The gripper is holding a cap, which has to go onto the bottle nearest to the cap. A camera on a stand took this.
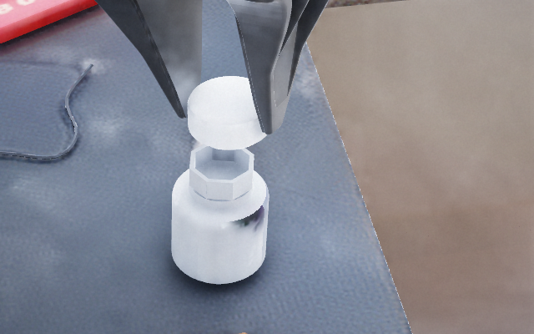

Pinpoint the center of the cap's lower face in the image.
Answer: (230, 127)
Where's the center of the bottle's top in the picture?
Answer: (221, 161)
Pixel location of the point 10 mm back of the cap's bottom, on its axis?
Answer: (229, 102)
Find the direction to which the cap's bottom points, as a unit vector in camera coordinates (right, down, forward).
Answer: [0.01, 0.78, 0.62]
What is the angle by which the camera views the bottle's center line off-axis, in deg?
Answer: 49
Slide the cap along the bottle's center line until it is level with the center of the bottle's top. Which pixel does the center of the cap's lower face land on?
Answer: (229, 152)
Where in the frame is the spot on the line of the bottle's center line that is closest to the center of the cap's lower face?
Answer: (222, 136)
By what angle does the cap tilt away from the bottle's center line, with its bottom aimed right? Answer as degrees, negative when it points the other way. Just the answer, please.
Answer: 3
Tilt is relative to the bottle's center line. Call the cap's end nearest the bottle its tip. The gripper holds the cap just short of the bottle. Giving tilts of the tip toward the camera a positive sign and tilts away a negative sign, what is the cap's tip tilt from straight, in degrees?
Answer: +3°
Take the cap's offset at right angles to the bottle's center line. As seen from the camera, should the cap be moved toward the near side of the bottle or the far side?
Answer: near
